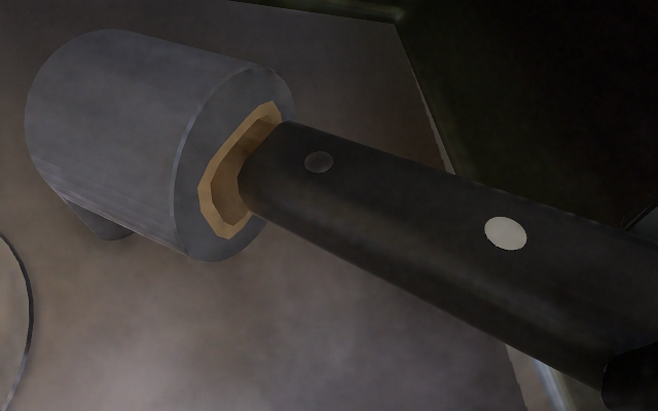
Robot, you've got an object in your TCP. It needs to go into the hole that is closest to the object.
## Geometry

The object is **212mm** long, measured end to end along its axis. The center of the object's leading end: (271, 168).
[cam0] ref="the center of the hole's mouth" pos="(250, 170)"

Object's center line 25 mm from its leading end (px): (349, 199)
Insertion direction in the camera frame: [-0.91, -0.33, 0.26]
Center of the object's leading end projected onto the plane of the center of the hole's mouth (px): (259, 164)
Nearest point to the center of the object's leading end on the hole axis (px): (262, 175)

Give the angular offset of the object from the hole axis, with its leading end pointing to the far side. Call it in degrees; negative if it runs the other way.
9

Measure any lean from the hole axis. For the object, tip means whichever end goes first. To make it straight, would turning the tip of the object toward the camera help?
Yes

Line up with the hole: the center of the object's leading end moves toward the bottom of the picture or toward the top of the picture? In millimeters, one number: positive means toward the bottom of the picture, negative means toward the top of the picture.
2.7

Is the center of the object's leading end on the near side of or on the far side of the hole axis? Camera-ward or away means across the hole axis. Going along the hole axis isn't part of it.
Far side

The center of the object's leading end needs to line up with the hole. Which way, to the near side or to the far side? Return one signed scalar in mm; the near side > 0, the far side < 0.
3.8

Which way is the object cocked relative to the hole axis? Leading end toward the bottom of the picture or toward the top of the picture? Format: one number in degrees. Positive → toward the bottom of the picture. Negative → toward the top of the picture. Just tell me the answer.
-2

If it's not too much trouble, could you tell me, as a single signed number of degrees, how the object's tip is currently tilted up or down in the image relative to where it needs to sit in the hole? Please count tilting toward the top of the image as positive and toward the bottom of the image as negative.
+2°
